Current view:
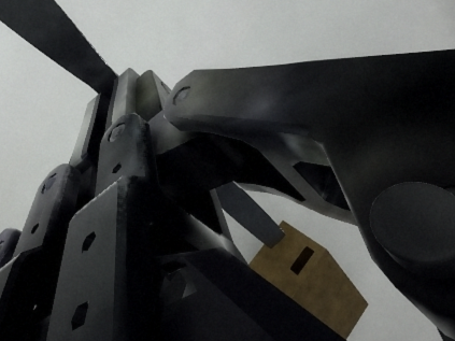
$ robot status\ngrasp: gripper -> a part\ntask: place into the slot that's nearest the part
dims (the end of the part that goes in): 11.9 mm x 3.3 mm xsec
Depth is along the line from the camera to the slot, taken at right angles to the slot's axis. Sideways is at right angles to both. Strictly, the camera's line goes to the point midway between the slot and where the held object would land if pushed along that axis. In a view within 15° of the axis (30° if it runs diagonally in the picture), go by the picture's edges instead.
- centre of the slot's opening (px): (302, 260)
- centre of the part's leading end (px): (277, 240)
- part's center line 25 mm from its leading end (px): (246, 212)
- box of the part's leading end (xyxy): [267, 230, 286, 249]
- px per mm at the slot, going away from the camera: 2.1
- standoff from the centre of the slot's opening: 12 mm
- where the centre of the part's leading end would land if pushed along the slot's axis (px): (288, 253)
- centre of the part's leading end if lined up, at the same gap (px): (290, 246)
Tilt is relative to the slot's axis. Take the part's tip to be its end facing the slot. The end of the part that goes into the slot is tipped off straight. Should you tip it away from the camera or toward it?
away
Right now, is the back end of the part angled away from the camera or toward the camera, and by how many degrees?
Away from the camera, 2 degrees
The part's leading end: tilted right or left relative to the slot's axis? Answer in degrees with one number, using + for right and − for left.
5
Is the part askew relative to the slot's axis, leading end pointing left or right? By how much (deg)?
5° right
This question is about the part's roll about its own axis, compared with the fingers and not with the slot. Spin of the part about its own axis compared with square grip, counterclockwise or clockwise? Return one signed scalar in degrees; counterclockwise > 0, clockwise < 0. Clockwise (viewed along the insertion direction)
12
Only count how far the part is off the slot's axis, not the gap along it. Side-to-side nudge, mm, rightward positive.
3 mm
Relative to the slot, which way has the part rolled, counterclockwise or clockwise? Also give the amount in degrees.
15° clockwise
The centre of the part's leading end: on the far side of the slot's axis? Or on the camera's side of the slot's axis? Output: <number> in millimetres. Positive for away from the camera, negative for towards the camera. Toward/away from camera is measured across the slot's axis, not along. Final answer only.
7
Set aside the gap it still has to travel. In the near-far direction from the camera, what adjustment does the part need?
Move it nearer the camera.
